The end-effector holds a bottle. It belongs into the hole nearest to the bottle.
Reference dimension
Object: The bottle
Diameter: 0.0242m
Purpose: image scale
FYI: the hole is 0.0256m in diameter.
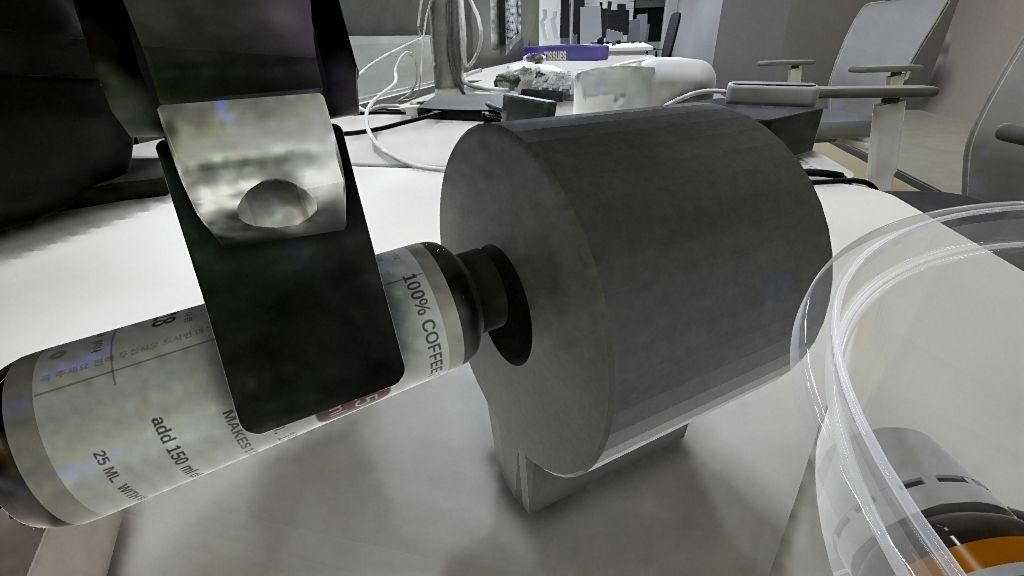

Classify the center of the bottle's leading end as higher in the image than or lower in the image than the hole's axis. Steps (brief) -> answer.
Leading end at (487, 287), hole at (500, 305)
Gap along the axis ≈ 3.3 mm
Pushed straight in, it lands at (502, 283)
Its miss has a component of 20.7 px toward the top of the picture
Scale that way ≈ 4.96 px/mm
Offset = 20.7 / 4.96 = 4.2 mm
So: Higher
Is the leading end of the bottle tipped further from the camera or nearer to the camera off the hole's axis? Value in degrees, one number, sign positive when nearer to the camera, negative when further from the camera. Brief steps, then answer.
If it were straight, the bottle would be seen about 69° from end-on
It's seen about 68° from end-on
Its back end leans 69 - 68 = 1° nearer to the camera, so its leading end points further from the camera
So: -1
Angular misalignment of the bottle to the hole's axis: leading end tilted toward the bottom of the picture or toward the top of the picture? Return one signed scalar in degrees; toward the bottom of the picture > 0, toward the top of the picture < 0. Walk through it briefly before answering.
Leading end at (487, 287)
50 mm back along its center line: (195, 390)
If it were straight, that would be at (188, 365)
The difference has a component of 26.2 px toward the bottom of the picture
At about 6.62 px/mm, that's 26.2 / 6.62 = 4.0 mm
Its back end leans asin(4.0 / 50) = 5° that way, so its leading end points toward the top of the picture
So: -5
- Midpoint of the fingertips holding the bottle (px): (325, 385)
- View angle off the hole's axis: 68 degrees
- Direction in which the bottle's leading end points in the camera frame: [0.85, -0.31, 0.42]
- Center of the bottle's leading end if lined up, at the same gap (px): (486, 309)
